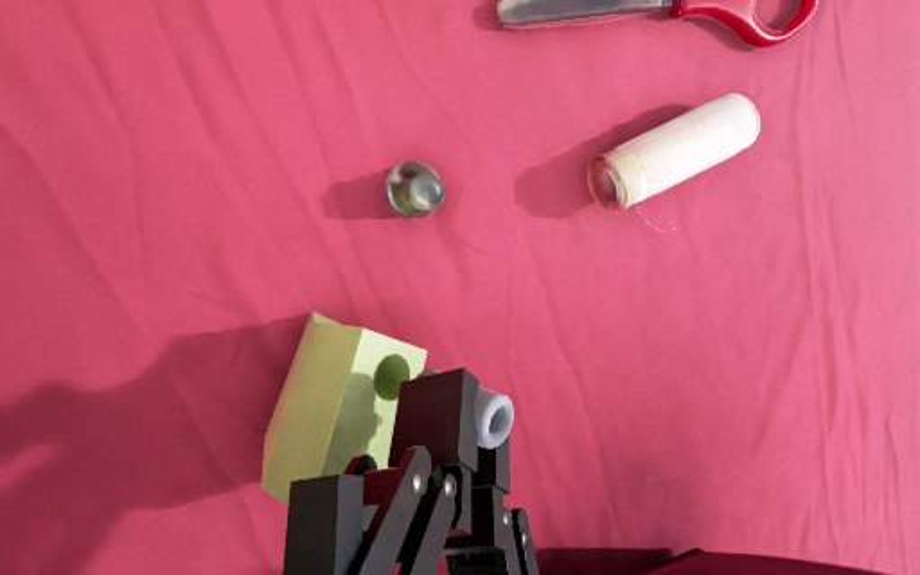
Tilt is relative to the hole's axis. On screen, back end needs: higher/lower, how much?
Higher, 7°
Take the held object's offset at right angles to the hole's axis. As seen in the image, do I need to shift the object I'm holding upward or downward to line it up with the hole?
upward
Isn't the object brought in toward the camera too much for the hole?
Yes
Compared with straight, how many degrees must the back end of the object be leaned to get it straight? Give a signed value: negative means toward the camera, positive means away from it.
-3°
